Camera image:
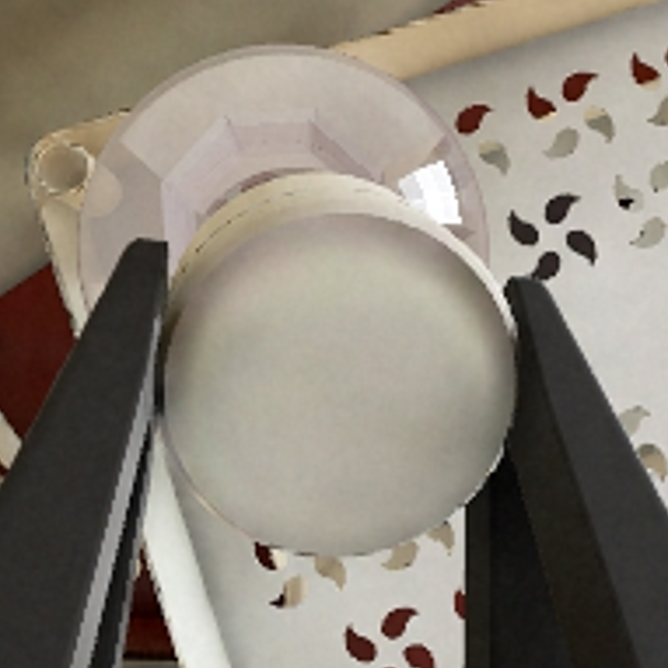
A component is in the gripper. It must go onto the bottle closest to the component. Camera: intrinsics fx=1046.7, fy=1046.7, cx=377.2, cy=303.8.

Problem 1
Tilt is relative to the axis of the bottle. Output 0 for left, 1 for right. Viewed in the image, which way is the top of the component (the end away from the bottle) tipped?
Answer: 1
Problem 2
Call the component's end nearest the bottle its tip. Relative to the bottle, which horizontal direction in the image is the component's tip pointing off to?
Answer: Left
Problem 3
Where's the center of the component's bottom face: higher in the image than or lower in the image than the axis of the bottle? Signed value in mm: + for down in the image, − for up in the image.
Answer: 11.9
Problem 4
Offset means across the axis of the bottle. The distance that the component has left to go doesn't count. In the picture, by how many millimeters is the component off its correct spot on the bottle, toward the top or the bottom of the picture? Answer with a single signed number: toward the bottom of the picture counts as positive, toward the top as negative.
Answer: +11.9 mm
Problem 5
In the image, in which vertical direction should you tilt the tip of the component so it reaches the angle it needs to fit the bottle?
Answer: Down
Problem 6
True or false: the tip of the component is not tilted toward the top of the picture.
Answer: False
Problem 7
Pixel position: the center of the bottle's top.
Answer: [276, 221]
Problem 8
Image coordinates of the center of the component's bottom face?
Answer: [319, 325]
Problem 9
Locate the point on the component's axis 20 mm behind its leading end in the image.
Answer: [336, 370]
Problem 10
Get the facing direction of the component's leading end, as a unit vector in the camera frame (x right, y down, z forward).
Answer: [-0.13, -0.18, 0.98]
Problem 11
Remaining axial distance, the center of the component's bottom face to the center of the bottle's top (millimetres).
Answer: Unclear from nearly end-on: roughly 1 to 14 mm. A look from the side would help.
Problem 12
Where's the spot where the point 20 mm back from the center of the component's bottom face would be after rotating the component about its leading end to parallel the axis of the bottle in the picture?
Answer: [322, 319]
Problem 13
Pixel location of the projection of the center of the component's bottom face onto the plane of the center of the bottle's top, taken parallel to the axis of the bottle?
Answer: [318, 326]
